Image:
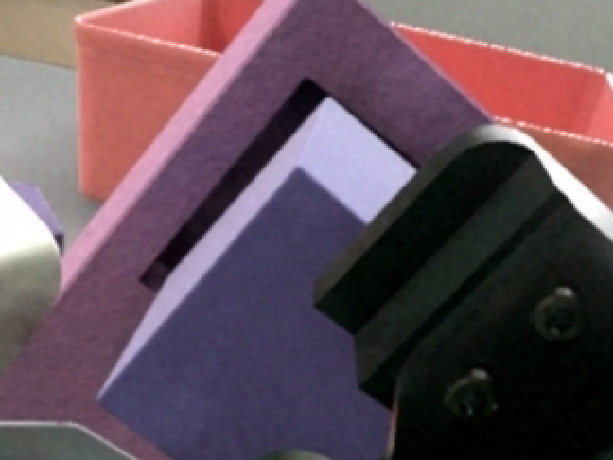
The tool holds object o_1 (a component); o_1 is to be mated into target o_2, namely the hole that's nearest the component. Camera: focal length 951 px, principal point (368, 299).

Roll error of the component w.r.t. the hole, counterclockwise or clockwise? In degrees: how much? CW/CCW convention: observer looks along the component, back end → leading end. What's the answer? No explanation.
0°
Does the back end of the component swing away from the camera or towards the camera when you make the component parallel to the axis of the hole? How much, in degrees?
away, 9°
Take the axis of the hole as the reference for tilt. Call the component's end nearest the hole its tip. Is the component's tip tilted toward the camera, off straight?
No.
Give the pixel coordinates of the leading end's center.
(344, 271)
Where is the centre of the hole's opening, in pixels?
(325, 254)
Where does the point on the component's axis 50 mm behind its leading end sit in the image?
(323, 366)
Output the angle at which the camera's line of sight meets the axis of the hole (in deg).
25°
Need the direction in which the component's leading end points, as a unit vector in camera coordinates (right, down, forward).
[0.06, -0.38, 0.92]
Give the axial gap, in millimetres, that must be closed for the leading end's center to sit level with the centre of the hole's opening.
11.5 mm
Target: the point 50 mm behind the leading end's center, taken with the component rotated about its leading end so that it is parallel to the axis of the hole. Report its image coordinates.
(390, 381)
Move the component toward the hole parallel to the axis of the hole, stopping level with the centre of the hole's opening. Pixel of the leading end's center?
(336, 252)
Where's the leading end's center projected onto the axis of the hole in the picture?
(333, 274)
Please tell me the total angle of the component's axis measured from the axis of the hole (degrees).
15°
